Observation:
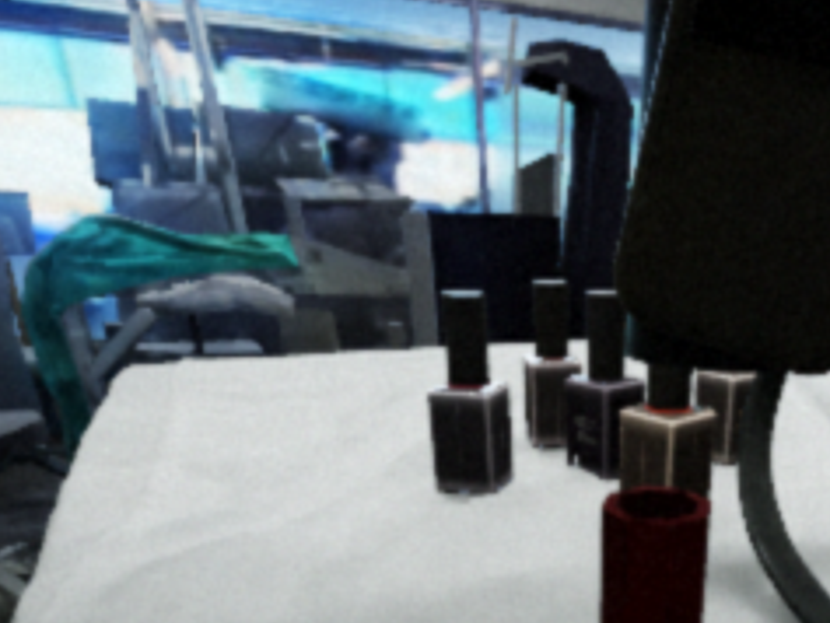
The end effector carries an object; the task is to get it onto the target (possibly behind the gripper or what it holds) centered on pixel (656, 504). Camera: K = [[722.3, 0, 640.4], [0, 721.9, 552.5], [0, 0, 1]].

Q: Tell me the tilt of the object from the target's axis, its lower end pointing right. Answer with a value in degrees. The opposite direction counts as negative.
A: -2
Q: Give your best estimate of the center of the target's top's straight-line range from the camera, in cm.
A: 8.2 cm
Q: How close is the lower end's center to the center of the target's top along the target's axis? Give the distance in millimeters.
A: 15 mm
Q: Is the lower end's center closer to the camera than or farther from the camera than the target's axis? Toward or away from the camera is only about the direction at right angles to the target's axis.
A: Farther
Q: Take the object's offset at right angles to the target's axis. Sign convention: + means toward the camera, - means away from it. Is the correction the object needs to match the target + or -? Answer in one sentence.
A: The correction is +.
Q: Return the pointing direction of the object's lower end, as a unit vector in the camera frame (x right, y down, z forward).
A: [-0.07, 0.93, 0.36]
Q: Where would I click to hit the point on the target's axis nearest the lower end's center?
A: (662, 366)
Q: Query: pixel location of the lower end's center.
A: (702, 361)
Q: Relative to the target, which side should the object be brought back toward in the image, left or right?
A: Left
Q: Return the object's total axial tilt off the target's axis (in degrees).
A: 4
